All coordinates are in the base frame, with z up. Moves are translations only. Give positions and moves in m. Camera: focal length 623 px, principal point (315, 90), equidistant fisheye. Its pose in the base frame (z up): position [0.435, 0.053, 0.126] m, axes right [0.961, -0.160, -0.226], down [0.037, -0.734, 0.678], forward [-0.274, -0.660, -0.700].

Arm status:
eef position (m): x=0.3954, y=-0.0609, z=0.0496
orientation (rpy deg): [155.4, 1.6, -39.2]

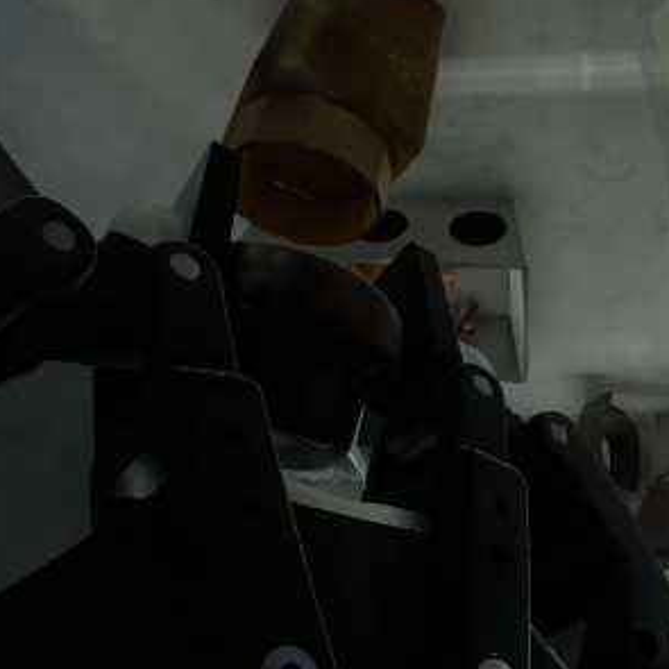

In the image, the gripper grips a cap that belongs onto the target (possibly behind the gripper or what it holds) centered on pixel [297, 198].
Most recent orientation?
[155.4, 1.6, -39.2]
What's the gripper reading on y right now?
-0.0609
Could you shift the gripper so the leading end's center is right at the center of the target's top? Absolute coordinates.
x=0.3912, y=-0.0575, z=0.0252
